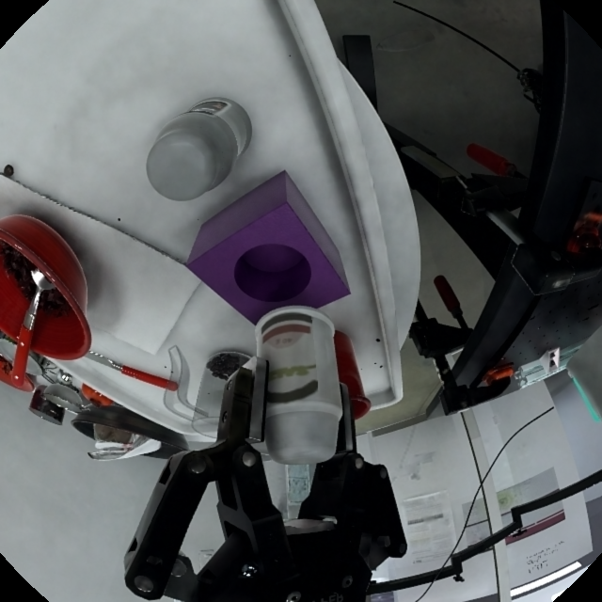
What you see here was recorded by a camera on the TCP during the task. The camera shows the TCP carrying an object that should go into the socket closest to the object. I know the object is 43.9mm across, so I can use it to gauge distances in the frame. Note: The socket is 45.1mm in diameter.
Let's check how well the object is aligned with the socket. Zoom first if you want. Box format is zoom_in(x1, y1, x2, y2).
zoom_in(130, 160, 490, 520)
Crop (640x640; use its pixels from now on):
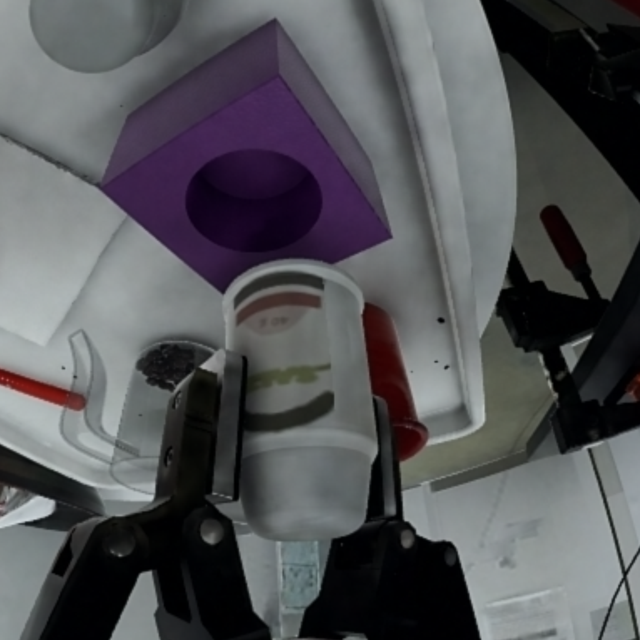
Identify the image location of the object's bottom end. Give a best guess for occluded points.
x=293, y=304
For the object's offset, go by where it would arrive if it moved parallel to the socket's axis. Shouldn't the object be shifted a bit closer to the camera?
Yes
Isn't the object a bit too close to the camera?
No
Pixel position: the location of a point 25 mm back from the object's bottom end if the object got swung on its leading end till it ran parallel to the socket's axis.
x=298, y=374
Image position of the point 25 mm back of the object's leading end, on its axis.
x=297, y=373
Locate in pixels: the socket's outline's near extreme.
x=250, y=149
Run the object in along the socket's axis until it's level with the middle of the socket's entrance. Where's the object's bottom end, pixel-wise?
x=288, y=240
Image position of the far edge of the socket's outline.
x=256, y=252
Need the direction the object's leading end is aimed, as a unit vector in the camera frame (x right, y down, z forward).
[-0.06, -0.72, 0.69]
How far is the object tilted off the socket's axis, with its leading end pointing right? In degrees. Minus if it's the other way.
1
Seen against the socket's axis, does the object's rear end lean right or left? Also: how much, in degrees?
1 degree left
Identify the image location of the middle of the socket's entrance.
x=253, y=205
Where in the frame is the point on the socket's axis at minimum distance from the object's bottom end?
x=253, y=270
